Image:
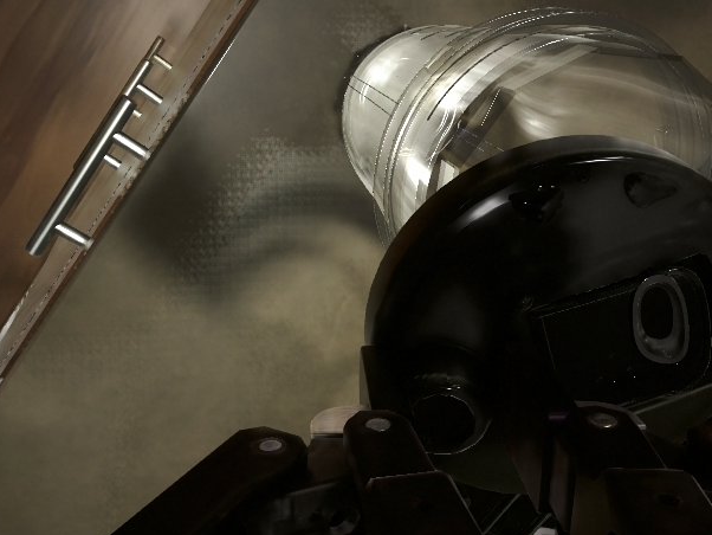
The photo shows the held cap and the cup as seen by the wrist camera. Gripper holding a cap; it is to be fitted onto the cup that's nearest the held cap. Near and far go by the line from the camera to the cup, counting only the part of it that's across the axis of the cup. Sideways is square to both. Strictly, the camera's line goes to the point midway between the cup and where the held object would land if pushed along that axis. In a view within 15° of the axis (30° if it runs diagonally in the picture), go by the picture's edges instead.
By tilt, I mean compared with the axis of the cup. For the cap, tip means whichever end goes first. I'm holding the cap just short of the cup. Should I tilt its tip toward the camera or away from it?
Toward the camera.
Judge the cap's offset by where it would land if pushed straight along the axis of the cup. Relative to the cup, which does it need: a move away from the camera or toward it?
away
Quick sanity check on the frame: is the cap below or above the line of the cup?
Below
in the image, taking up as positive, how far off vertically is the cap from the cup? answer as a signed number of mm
-27.8 mm
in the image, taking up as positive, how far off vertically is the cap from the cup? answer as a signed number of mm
-27.8 mm
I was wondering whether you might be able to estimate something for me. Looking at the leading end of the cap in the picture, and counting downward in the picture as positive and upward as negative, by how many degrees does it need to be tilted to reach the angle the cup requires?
+7°
